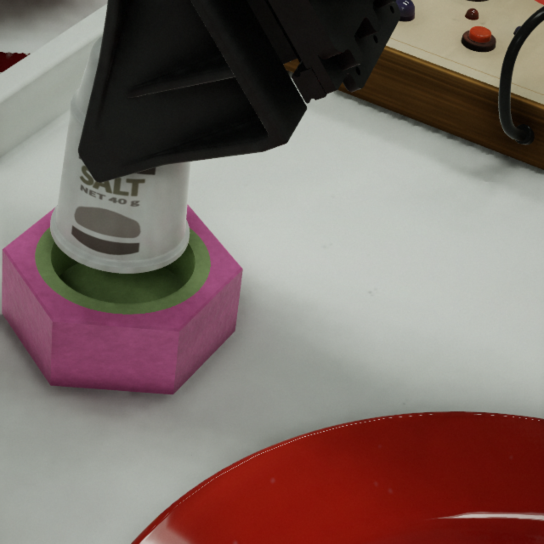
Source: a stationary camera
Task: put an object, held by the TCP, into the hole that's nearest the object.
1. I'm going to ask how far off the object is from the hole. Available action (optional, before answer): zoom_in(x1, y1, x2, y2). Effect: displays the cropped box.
zoom_in(0, 90, 290, 380)
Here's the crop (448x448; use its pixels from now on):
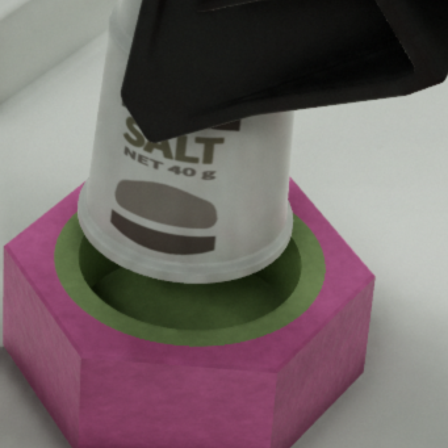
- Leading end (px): [185, 219]
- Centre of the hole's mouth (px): [190, 259]
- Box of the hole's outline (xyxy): [78, 192, 301, 330]
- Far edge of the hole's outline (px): [194, 192]
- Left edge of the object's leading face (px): [77, 208]
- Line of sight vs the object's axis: 54°
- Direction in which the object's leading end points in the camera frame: [-0.14, 0.79, 0.60]
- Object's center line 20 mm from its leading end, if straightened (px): [190, 142]
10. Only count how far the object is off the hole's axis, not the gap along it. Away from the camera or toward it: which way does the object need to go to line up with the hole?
toward
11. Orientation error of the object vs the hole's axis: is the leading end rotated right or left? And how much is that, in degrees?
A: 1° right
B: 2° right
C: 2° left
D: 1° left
C
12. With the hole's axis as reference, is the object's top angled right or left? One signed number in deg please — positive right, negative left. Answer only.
2
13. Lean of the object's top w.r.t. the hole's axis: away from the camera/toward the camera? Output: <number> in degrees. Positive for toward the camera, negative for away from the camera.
-1
